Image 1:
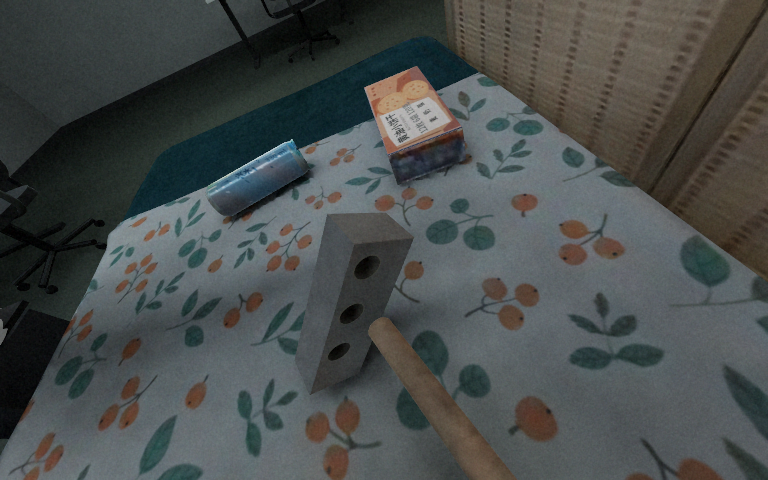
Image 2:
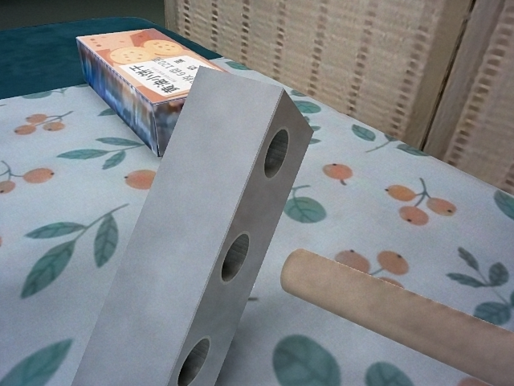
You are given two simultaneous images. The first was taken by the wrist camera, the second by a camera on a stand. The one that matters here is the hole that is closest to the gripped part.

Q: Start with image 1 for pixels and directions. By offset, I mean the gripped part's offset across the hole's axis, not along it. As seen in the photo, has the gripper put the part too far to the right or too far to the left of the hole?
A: It has put it too far to the right.

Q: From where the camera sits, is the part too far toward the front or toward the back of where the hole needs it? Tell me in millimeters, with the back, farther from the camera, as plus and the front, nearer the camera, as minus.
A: +3 mm

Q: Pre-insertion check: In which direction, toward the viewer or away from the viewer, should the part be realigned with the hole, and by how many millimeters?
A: Toward the viewer, 3 mm

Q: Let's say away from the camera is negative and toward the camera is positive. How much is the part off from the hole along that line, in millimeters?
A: -3 mm
